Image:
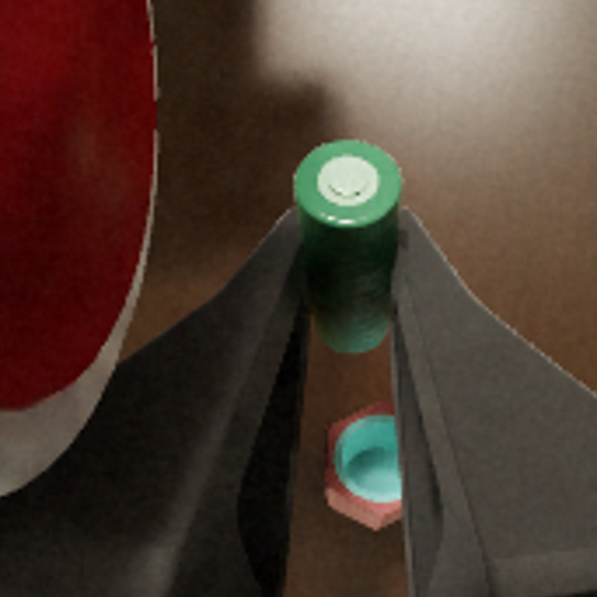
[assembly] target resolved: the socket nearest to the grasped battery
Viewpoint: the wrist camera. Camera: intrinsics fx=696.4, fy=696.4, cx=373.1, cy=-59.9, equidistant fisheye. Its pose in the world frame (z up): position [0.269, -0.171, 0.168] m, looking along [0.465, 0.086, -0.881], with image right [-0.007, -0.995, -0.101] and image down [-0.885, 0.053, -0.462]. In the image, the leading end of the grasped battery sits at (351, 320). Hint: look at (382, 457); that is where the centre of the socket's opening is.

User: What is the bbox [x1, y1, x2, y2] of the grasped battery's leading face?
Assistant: [313, 287, 389, 354]

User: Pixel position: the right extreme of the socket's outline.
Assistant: (422, 457)

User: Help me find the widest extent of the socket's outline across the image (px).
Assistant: 81

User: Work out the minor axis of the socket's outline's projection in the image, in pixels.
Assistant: 71

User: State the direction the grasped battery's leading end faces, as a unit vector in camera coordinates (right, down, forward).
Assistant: [-0.02, 0.80, 0.60]

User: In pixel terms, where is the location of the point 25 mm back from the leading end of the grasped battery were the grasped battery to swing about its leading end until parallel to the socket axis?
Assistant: (352, 263)

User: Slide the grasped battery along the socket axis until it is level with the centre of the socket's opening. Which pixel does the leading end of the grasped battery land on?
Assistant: (350, 367)

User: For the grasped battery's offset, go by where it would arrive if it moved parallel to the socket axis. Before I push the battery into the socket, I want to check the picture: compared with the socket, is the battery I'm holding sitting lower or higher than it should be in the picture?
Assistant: higher

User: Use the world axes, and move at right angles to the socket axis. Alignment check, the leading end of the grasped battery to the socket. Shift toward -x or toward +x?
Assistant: -x

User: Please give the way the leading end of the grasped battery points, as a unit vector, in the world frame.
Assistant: [-0.43, 0.11, -0.90]

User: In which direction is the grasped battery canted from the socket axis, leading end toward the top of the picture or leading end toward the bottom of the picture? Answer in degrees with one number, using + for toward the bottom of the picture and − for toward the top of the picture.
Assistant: 0

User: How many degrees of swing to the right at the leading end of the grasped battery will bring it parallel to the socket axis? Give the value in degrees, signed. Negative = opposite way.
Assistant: -1

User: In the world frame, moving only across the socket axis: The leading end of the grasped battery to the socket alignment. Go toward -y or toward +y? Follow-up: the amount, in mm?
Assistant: 8 mm -y

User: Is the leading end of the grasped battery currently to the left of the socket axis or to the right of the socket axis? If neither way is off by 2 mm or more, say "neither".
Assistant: Left

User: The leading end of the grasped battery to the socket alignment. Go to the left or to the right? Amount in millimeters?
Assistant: 7 mm right

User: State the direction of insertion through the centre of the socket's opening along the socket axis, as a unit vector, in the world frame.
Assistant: [-0.43, 0.13, -0.89]
